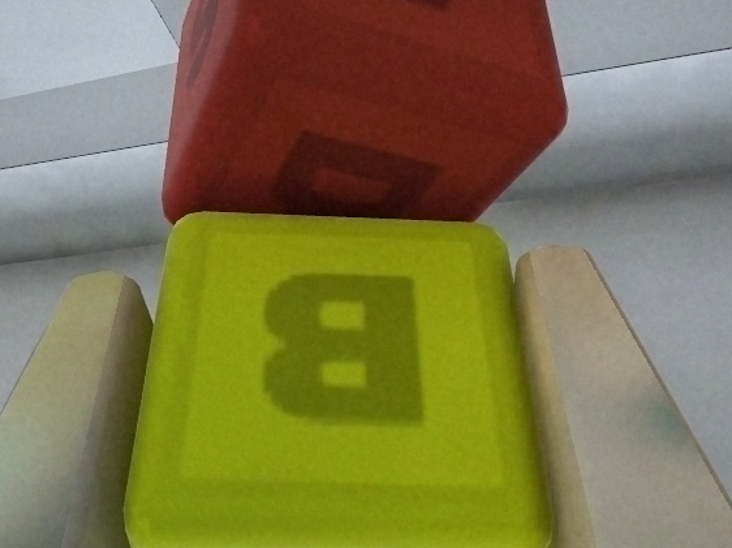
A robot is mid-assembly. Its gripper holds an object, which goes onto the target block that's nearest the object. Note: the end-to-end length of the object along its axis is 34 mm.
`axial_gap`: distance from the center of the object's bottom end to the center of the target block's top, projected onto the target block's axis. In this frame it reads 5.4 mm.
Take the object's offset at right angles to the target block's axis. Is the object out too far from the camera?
Yes

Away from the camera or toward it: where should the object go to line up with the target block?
Toward it

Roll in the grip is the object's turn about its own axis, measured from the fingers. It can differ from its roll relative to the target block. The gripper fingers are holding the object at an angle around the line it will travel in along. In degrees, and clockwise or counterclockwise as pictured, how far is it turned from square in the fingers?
8 degrees, clockwise

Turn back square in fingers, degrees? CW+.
-8°

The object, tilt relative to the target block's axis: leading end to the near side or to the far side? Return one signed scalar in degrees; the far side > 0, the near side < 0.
+8

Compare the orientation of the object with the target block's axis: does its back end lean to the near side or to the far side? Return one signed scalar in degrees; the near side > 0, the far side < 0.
+8

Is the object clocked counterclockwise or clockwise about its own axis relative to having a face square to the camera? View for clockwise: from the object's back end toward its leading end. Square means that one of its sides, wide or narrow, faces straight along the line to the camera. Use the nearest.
Clockwise

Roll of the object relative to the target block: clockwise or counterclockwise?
Counterclockwise
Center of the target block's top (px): (351, 187)
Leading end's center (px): (331, 303)
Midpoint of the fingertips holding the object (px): (331, 309)
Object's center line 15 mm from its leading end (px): (330, 420)
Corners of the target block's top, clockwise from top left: (251, 38), (573, 131), (418, 287), (162, 235)
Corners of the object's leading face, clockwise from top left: (176, 199), (502, 213), (449, 382), (196, 374)
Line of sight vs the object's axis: 54°
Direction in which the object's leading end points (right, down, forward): [0.00, -0.76, 0.65]
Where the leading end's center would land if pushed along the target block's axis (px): (330, 263)
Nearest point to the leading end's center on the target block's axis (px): (352, 230)
